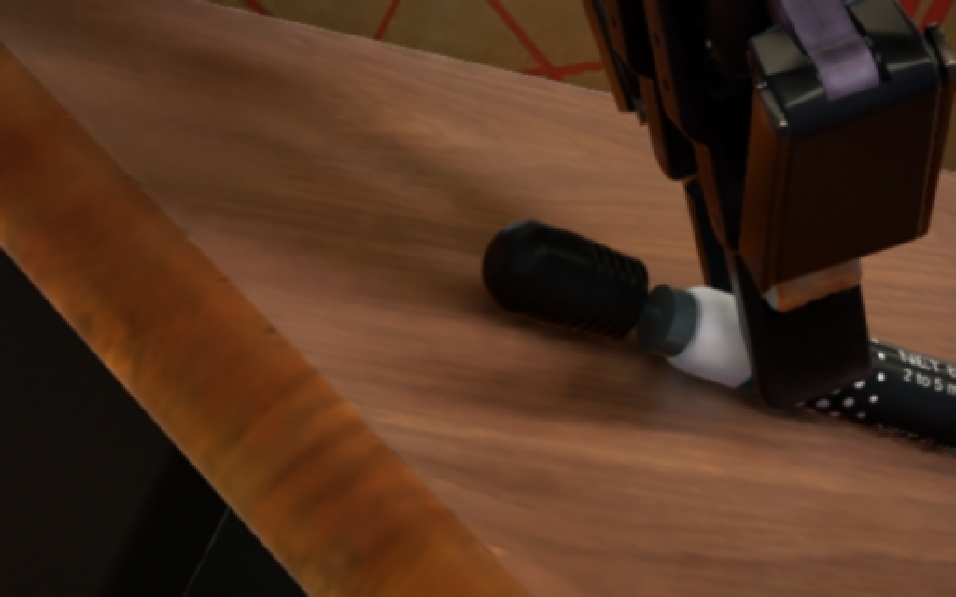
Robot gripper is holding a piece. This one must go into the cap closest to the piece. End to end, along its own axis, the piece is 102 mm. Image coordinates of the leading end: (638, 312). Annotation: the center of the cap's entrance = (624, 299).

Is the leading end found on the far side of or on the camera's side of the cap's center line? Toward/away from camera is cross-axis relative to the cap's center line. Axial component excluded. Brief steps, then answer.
Leading end at (638, 312), cap at (624, 299)
Gap along the axis ≈ 4.3 mm
Pushed straight in, it lands at (619, 306)
Its miss has a component of 3.0 px away from the camera
Scale that way ≈ 2.8 px/mm
Offset = 3.0 / 2.8 = 1.1 mm
So: Far side

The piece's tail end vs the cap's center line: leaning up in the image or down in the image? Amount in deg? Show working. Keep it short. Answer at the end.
Leading end at (638, 312)
50 mm back along its center line: (855, 379)
If it were straight, that would be at (854, 381)
The difference has a component of 2.9 px up in the image
At about 5.28 px/mm, that's 2.9 / 5.28 = 0.5 mm
Its tail end leans asin(0.5 / 50) = 1° that way, so its leading end points down in the image
So: 1° up

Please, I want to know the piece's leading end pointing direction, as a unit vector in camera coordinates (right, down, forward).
[-0.84, -0.25, -0.48]
